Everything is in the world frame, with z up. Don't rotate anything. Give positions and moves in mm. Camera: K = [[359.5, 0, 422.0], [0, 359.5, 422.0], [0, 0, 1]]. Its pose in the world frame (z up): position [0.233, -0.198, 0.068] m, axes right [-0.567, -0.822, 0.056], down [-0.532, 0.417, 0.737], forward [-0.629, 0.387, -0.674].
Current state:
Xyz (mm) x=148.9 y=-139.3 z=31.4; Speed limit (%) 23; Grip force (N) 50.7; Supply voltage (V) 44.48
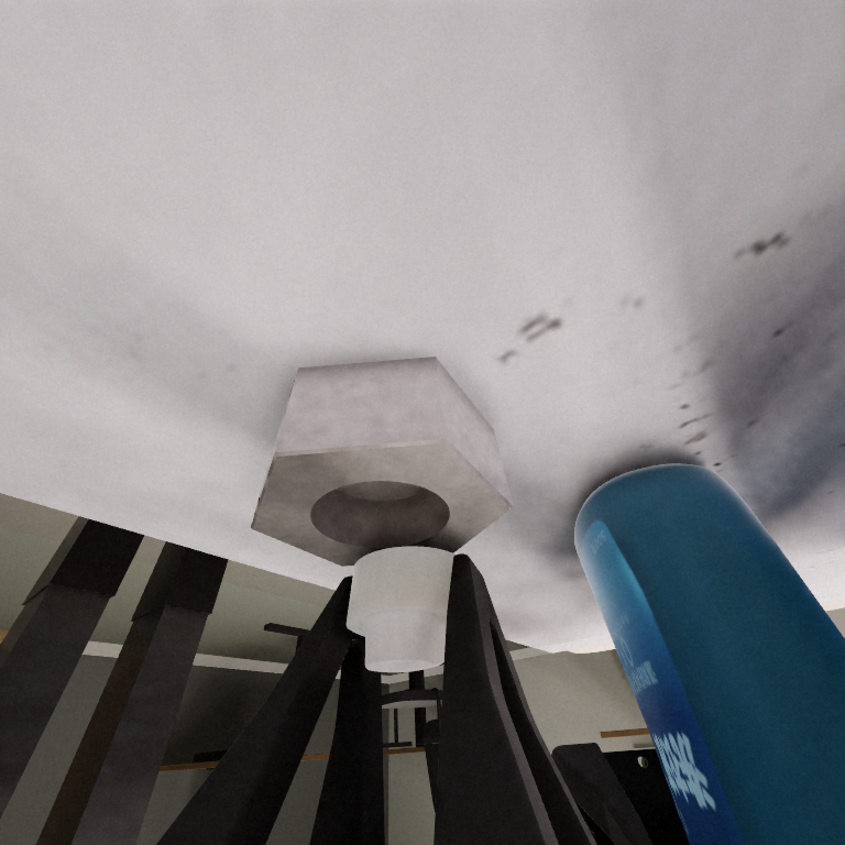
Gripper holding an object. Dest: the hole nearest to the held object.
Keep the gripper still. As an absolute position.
x=148.9 y=-139.3 z=31.4

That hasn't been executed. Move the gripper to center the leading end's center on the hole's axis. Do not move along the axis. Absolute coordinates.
x=170.5 y=-146.3 z=31.4
